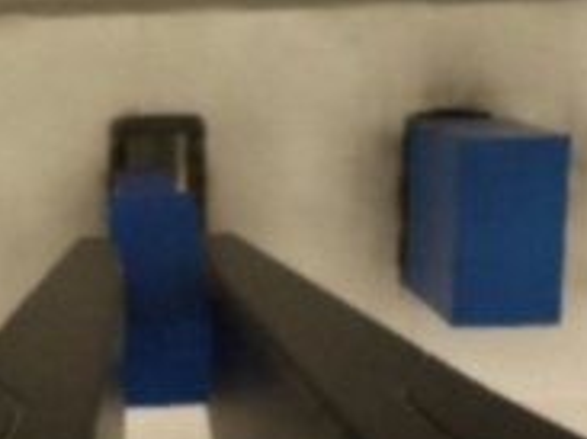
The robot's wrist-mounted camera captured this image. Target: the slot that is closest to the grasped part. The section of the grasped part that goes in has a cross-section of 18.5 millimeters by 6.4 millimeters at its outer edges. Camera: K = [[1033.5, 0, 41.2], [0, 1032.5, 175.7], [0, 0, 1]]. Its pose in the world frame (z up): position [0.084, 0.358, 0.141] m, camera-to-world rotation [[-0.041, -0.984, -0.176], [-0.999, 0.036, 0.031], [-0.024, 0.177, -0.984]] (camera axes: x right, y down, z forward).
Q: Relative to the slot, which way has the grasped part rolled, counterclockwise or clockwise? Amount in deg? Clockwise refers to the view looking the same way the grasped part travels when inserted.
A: Counterclockwise, 2°

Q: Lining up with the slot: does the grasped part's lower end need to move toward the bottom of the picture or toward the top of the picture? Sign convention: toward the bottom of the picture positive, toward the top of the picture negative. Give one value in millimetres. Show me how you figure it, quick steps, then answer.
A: Leading end at (143, 238), slot at (157, 211)
Gap along the axis ≈ 4.6 mm
Pushed straight in, it lands at (141, 229)
Its miss has a component of 18.2 px toward the bottom of the picture
Scale that way ≈ 7.86 px/mm
Offset = 18.2 / 7.86 = 2.3 mm
Final answer: -2.3

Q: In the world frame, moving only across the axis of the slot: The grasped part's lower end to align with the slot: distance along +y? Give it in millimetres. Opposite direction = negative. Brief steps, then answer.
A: Move right ≈ 2.0 mm, along [-0.04, -1.00, 0.00]
Move toward the bottom of the picture ≈ -2.3 mm, along [-1.00, 0.04, 0.00]
y: 2.0 × -1.0 + -2.3 × 0.04 = -2.1 mm
Final answer: -2.1

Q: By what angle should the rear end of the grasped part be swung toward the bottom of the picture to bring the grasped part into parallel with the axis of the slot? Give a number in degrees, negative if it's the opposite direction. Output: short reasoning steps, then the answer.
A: Leading end at (143, 238)
20 mm back along its center line: (159, 328)
If it were straight, that would be at (158, 285)
The difference has a component of 45.6 px toward the bottom of the picture
At about 9.45 px/mm, that's 45.6 / 9.45 = 4.8 mm
Its rear end leans asin(4.8 / 20) = 14° that way, so its leading end points toward the top of the picture
Final answer: -14

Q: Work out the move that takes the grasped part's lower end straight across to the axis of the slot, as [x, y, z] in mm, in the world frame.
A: [2.2, -2.1, 0.0]

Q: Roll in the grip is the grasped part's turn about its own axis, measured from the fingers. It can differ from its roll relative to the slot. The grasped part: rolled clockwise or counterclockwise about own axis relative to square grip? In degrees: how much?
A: Counterclockwise, 1°

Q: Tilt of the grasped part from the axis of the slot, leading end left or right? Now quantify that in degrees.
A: Left, 1°

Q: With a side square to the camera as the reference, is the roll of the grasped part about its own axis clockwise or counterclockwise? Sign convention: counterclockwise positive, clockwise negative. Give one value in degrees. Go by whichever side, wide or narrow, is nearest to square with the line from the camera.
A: -7

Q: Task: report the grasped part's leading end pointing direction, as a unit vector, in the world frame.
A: [0.24, 0.00, -0.97]

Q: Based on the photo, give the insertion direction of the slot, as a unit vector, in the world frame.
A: [0.00, 0.00, -1.00]

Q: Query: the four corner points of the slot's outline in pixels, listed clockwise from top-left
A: (125, 134), (187, 133), (188, 286), (128, 287)

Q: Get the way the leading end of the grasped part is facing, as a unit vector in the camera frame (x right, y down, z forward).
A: [0.01, -0.41, 0.91]

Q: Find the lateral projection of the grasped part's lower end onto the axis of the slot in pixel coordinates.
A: (160, 219)
